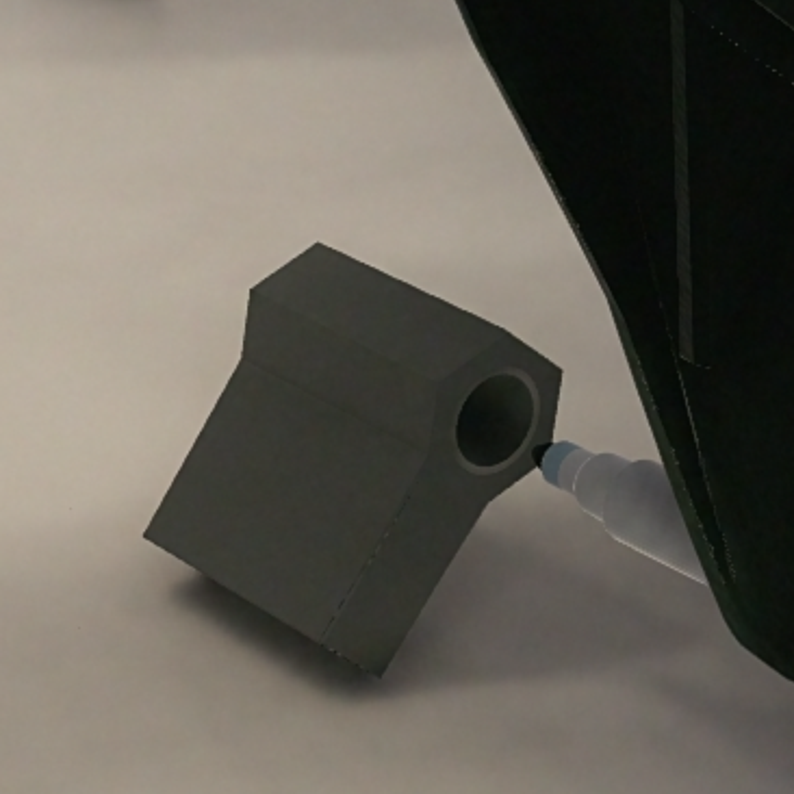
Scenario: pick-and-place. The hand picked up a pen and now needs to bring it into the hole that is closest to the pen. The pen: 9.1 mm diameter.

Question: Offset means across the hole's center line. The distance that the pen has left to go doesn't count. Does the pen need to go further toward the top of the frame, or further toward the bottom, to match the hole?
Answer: Further toward the top
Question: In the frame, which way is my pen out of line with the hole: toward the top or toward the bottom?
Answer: bottom
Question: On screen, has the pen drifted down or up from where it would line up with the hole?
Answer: Down
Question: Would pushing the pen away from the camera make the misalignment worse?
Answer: Yes
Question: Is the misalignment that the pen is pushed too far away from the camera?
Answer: Yes
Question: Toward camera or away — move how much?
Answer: 2 mm toward the camera.
